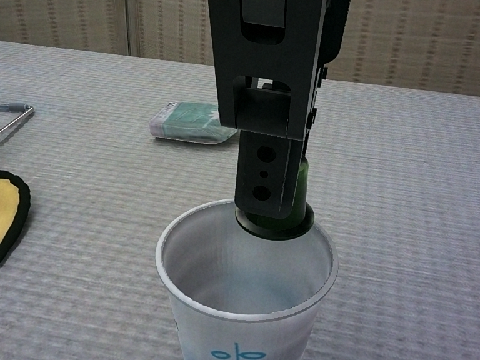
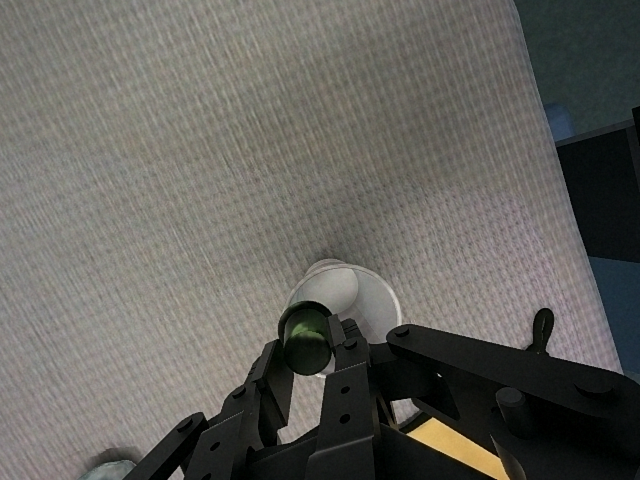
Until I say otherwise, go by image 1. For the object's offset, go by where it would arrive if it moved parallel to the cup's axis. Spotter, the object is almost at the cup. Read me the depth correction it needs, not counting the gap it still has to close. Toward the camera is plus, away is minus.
+18.5 mm

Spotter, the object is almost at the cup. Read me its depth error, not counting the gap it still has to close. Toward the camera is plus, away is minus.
-18.5 mm

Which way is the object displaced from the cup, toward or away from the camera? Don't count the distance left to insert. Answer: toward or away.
away

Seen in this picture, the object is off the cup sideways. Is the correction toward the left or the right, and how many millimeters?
Toward the left, 10.6 mm
